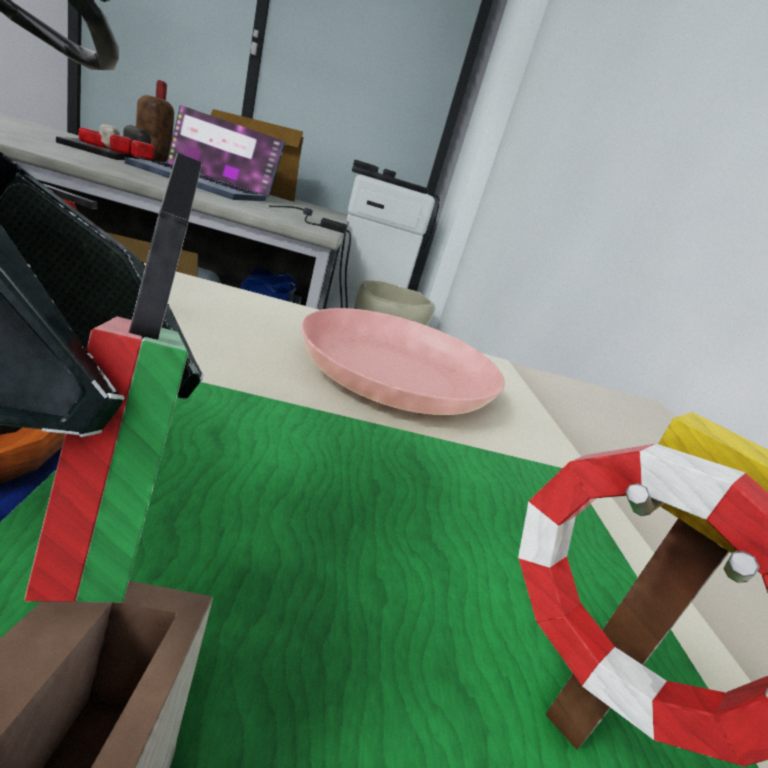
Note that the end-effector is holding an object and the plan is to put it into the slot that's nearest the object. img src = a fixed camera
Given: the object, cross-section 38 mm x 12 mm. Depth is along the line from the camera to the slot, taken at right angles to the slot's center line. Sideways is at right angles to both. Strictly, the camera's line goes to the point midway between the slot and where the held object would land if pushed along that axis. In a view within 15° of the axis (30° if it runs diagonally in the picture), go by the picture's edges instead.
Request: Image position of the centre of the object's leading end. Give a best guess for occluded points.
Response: (92, 540)

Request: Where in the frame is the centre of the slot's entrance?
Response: (101, 670)

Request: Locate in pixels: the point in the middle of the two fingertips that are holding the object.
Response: (158, 404)

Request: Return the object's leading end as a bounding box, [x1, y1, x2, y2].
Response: [23, 495, 135, 603]

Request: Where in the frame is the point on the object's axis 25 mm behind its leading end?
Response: (127, 403)

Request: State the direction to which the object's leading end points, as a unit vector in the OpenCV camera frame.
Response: [-0.27, 0.96, 0.05]

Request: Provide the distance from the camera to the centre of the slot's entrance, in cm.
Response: 10.7 cm

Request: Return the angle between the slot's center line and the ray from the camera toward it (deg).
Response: 53 deg

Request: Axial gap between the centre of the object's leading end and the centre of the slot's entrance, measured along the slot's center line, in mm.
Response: 21 mm

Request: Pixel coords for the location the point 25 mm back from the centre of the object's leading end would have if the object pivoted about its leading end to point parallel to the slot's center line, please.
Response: (125, 402)

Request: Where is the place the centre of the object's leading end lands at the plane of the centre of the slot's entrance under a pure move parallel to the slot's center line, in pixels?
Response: (65, 650)

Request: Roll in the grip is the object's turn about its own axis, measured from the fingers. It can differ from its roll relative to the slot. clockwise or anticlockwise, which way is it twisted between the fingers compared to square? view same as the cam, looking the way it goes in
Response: anticlockwise

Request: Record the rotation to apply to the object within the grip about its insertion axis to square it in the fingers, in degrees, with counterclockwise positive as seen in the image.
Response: -19°

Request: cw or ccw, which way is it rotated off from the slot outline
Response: ccw

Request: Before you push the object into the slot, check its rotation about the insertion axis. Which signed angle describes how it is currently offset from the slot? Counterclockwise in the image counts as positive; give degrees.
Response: +19°

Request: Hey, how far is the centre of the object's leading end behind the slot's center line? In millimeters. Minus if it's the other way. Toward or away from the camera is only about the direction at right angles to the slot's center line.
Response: 6

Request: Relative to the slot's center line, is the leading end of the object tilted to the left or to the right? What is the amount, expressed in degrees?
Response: left, 1 deg

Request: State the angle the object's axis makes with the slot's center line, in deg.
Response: 1 deg
